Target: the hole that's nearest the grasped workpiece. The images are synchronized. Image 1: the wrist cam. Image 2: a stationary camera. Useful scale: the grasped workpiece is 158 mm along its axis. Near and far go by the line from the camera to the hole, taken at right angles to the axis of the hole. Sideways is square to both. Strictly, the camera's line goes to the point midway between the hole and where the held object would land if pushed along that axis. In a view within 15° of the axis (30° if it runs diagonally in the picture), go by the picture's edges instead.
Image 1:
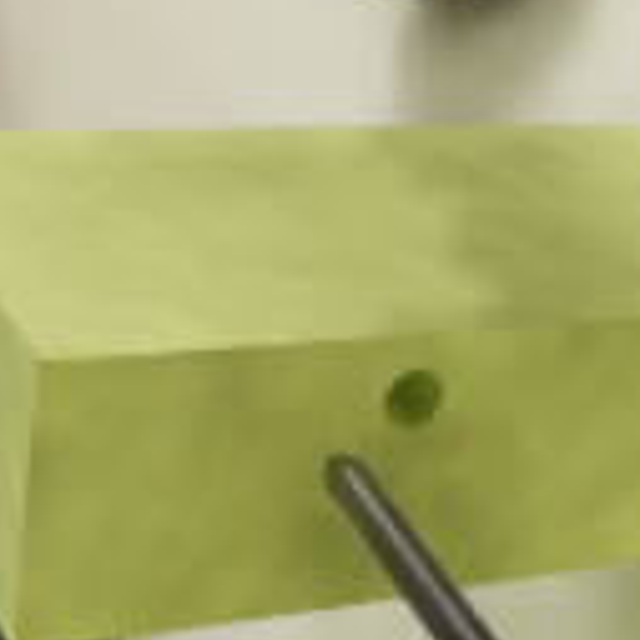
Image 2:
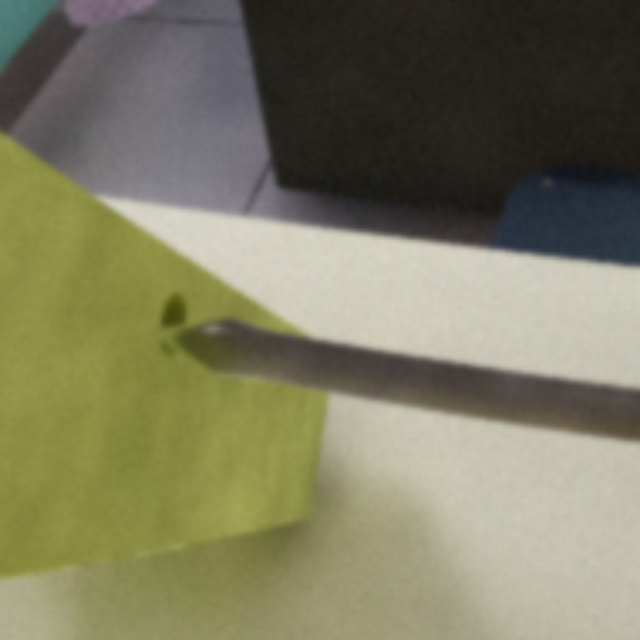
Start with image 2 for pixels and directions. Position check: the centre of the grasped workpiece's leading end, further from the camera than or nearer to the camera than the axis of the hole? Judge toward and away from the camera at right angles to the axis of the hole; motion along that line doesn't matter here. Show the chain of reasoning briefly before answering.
Image 2: leading end at [145, 330], hole at [173, 324]
Image 1: leading end at [317, 438], hole at [413, 399]
Let g be the gap along the axis, d the offset away from image 2's camera, and s the offset downward in image 2
s ≈ 0.8 mm
In image 2 it looks -2.1 mm out along the axis: 0.92 g + 0.38 d = -2.1
In image 1 it looks 7.9 mm across the axis (down is positive): -0.72 d + 0.69 s = 7.9
Solving: g = 1.9 mm, d = -10.2 mm
Answer: Nearer
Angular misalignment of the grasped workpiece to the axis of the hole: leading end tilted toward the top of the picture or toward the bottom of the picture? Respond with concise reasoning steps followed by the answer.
Leading end at [145, 330]
30 mm back along its center line: [530, 400]
If it were straight, that would be at [533, 382]
The difference has a component of 17.7 px toward the bottom of the picture
At about 14.17 px/mm, that's 17.7 / 14.17 = 1.2 mm
Its tail end leans asin(1.2 / 30) = 2° that way, so its leading end points toward the top of the picture
Answer: Up
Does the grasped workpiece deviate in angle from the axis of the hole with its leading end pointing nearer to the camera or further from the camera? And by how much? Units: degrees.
4 degrees further
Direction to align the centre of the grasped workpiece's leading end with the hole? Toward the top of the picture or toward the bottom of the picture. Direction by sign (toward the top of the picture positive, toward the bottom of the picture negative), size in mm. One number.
0.8
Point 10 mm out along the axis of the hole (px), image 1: [471, 454]
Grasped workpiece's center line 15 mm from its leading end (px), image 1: [390, 538]
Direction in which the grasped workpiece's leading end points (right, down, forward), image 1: [-0.41, -0.47, 0.78]
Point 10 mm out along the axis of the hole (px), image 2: [279, 340]
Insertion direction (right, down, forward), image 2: [-0.96, -0.08, 0.27]
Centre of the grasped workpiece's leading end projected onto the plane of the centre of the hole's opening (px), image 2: [123, 327]
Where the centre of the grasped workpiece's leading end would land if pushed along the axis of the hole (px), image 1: [307, 427]
